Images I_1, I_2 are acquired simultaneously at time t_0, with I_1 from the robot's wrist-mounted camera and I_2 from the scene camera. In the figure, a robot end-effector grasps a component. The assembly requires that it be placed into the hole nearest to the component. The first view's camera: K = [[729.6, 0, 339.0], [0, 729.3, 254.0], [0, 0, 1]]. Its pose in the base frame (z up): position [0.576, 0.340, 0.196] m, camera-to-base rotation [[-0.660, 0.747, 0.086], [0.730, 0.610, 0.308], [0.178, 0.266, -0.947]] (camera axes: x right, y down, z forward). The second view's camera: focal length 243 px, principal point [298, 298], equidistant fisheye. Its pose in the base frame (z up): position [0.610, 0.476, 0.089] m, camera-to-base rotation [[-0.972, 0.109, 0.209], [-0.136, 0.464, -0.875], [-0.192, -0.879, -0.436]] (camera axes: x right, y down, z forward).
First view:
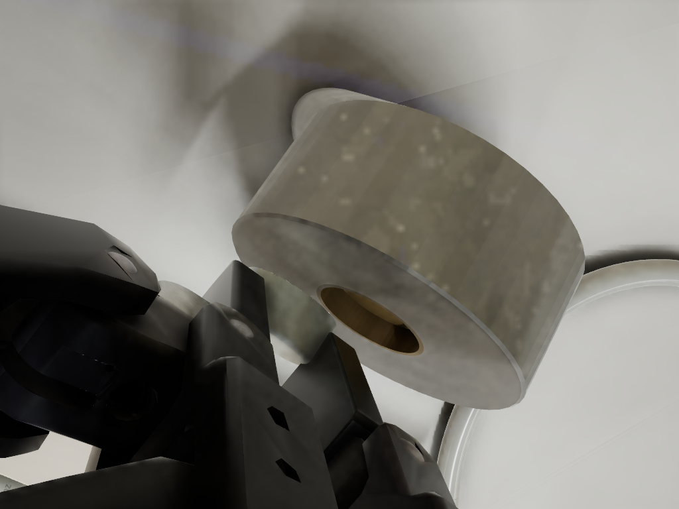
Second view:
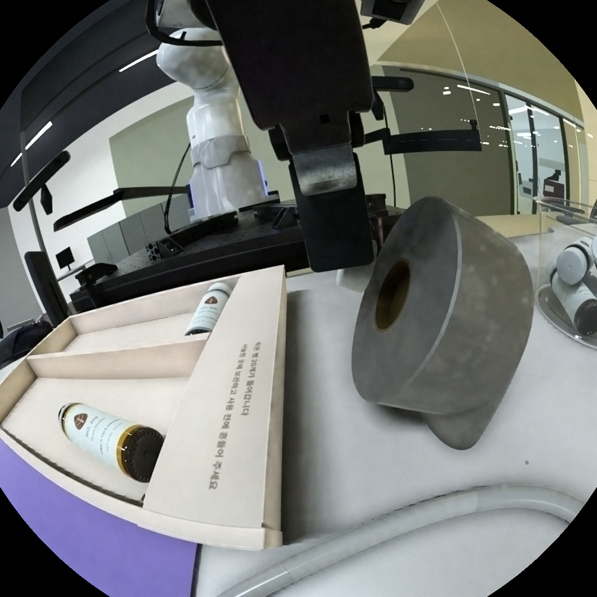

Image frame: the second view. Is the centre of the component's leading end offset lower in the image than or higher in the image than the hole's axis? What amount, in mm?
higher, 6.6 mm
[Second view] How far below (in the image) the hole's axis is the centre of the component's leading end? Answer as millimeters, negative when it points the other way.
-6.6
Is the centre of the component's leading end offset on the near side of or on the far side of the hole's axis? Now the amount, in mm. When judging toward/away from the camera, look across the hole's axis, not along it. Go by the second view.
far side, 16.8 mm
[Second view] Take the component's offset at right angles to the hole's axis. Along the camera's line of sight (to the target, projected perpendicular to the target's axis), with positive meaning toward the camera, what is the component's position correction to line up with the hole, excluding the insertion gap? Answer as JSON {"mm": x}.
{"mm": 16.8}
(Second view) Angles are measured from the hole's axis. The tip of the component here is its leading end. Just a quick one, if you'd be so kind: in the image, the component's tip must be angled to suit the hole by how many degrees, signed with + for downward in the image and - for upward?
+3.4°
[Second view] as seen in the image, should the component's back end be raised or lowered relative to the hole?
it should be raised.
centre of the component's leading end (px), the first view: [291, 298]
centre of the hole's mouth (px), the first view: [369, 321]
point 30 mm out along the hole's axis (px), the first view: [296, 441]
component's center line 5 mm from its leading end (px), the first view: [278, 318]
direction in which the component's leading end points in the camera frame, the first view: [0.53, -0.80, 0.30]
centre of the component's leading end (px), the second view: [367, 266]
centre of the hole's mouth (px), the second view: [391, 294]
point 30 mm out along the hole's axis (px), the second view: [307, 266]
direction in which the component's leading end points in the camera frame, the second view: [0.97, 0.25, -0.01]
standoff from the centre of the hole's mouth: 7.0 mm
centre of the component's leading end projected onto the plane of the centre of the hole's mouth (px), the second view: [383, 272]
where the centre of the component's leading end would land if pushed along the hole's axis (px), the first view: [309, 271]
